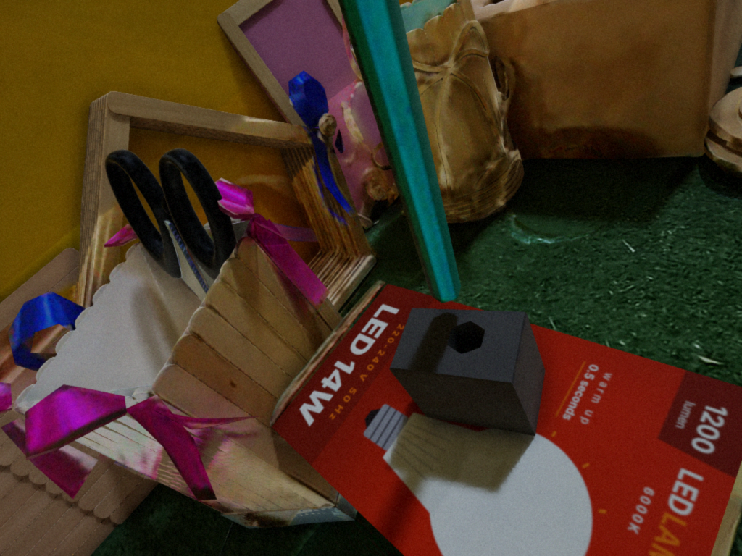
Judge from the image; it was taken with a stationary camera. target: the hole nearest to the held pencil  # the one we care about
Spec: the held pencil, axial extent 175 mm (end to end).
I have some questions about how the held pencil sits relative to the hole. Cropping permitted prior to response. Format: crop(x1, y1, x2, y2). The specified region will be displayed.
crop(340, 160, 560, 380)
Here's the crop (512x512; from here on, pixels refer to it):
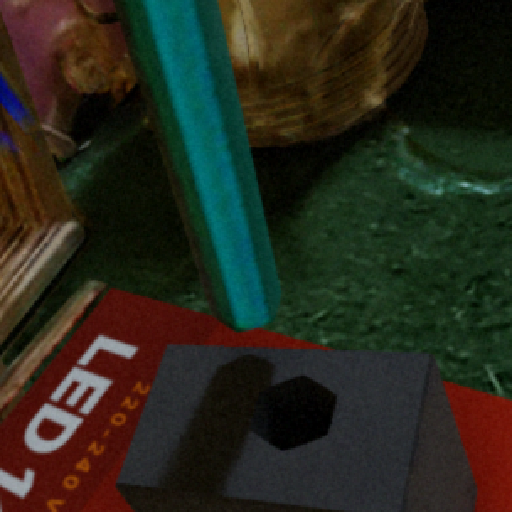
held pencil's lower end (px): (247,306)
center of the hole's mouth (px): (292,412)
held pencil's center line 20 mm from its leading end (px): (213,180)
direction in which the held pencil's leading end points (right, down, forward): [0.29, 0.61, 0.74]
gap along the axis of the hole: 7 mm
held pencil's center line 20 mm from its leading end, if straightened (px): (180,174)
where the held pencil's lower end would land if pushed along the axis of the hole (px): (267,347)
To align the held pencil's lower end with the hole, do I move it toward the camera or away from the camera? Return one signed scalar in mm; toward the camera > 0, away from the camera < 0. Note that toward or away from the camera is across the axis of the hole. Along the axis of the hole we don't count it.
+10
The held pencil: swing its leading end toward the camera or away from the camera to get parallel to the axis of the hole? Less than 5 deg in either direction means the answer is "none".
toward
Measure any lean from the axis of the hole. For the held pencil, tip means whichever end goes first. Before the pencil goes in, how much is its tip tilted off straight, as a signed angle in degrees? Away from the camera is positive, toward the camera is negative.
+7.6°
